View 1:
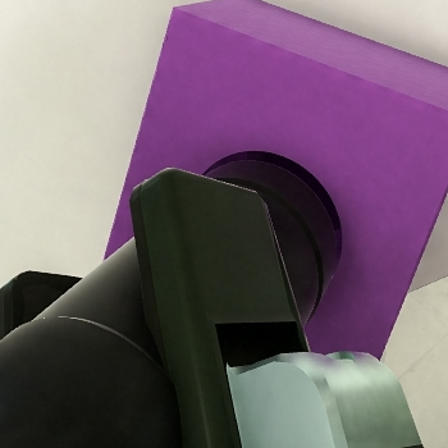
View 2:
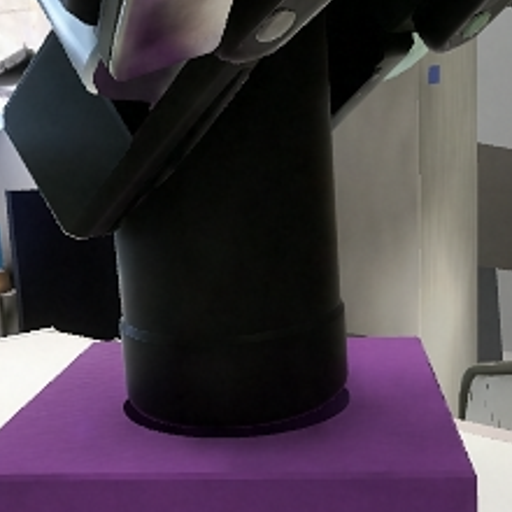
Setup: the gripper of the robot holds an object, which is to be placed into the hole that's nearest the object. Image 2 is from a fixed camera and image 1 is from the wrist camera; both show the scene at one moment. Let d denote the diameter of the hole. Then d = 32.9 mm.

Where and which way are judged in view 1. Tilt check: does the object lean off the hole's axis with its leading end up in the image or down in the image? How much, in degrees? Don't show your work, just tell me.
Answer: Up, 2 degrees

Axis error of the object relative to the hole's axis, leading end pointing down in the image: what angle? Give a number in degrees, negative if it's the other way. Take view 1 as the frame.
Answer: -2

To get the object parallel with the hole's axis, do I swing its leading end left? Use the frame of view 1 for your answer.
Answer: Yes

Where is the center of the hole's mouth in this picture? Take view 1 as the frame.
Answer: (261, 231)

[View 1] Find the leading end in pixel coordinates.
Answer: (260, 234)

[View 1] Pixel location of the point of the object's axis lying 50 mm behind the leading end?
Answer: (124, 403)

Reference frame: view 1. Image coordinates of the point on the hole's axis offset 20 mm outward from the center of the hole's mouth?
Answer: (225, 277)

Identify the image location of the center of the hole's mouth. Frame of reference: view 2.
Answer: (237, 398)

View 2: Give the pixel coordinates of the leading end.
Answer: (238, 391)

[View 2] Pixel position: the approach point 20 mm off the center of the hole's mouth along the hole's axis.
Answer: (231, 262)

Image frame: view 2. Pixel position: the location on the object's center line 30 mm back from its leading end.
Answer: (222, 185)

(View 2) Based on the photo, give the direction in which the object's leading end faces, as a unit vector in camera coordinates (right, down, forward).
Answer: [0.07, 0.98, 0.18]

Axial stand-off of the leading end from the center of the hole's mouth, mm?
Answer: 1.0 mm

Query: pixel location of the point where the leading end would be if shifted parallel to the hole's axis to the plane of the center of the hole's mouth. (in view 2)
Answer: (239, 398)

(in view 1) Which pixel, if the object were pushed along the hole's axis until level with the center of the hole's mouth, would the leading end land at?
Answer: (262, 232)

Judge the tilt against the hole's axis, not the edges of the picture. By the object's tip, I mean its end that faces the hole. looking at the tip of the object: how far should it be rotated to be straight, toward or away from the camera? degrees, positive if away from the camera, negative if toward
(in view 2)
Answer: -3°

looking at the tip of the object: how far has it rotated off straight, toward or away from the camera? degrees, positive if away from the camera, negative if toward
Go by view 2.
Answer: +3°
